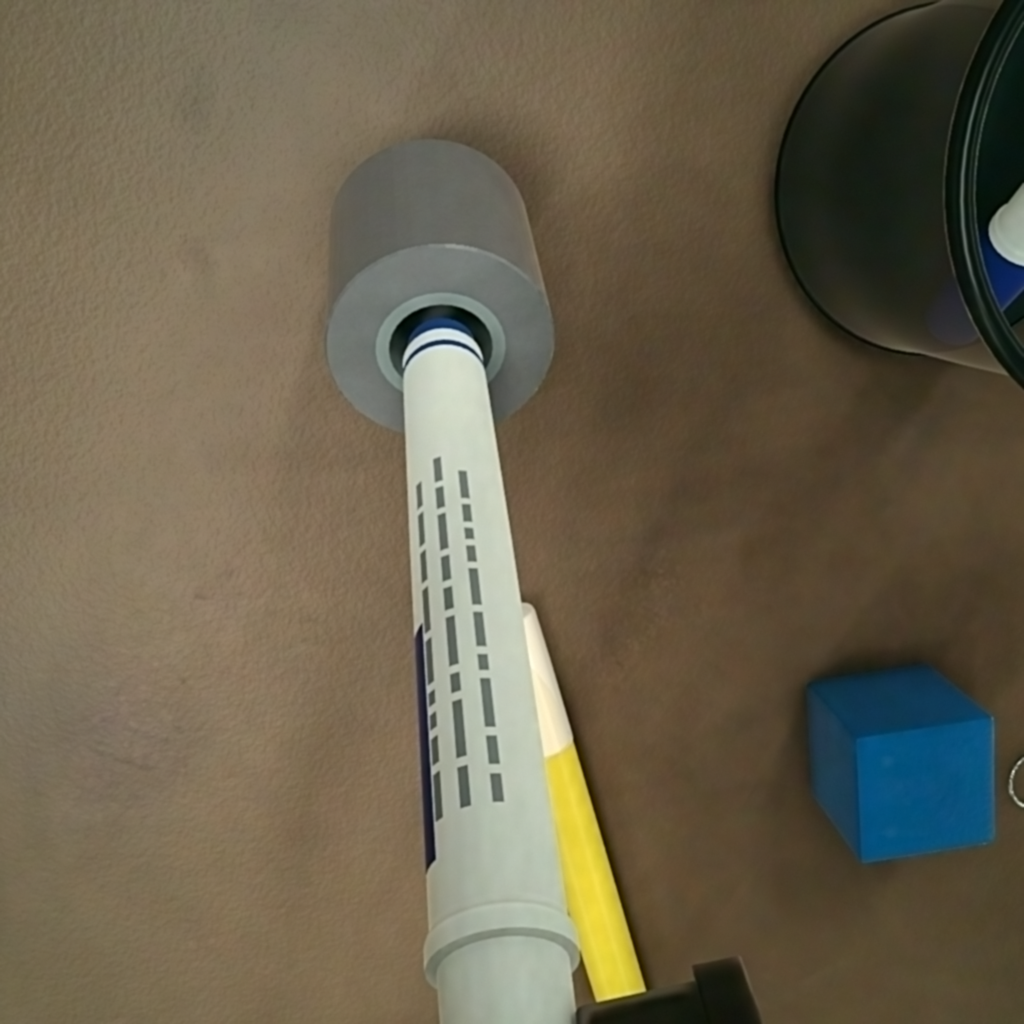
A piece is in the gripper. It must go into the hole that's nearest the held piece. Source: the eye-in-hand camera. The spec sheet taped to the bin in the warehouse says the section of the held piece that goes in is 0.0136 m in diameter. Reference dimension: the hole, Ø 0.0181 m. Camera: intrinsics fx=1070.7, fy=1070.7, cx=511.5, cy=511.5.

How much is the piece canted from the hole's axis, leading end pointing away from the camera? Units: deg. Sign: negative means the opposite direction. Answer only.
+1
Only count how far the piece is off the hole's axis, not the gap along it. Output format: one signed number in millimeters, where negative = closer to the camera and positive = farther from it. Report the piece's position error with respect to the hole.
-3
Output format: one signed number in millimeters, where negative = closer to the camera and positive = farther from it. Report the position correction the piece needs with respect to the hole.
3
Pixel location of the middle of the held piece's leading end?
x=441, y=345
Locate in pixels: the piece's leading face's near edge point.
x=438, y=316
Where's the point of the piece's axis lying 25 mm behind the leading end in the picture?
x=450, y=435
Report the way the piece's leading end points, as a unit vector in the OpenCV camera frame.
[-0.10, -0.67, 0.74]
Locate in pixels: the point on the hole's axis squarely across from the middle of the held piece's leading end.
x=441, y=357
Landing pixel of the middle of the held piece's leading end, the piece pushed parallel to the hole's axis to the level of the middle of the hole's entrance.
x=440, y=337
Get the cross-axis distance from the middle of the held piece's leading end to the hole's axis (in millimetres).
3
